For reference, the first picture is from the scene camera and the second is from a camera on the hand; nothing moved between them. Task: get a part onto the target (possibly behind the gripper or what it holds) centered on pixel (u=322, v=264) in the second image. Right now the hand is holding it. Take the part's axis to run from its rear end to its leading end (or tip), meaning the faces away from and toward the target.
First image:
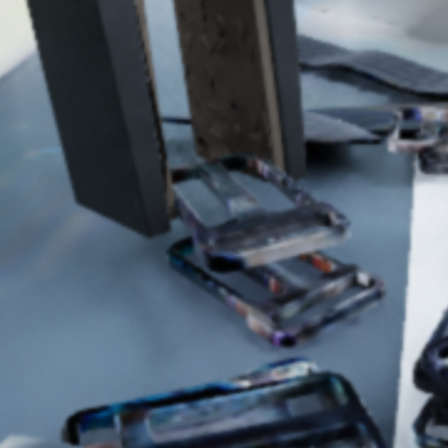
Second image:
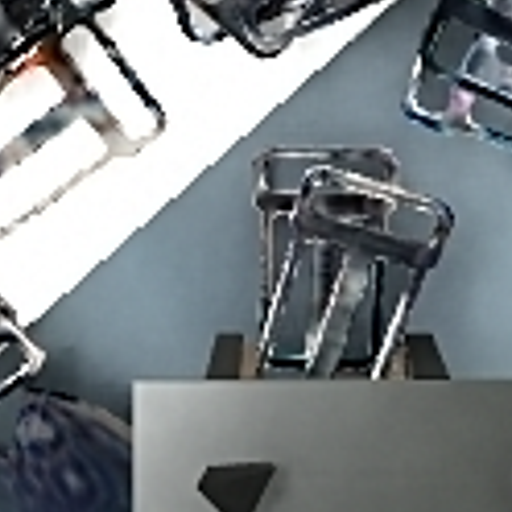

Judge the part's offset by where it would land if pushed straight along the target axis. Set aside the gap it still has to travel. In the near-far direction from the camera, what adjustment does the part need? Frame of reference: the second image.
Move it nearer the camera.
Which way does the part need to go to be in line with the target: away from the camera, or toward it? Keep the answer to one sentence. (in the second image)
It needs to go toward the camera.
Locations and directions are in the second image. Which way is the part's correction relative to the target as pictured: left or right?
Left
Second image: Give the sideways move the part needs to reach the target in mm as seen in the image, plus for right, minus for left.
-2.4 mm
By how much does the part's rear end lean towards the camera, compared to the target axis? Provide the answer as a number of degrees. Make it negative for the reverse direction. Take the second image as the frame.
-1
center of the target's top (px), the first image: (267, 266)
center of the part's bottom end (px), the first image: (242, 210)
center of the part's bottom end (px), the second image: (344, 298)
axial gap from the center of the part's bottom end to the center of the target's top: 10.4 mm
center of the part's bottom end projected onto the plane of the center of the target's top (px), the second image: (340, 276)
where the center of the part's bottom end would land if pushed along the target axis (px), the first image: (246, 268)
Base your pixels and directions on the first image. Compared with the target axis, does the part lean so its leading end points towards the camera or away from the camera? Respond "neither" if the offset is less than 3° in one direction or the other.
neither
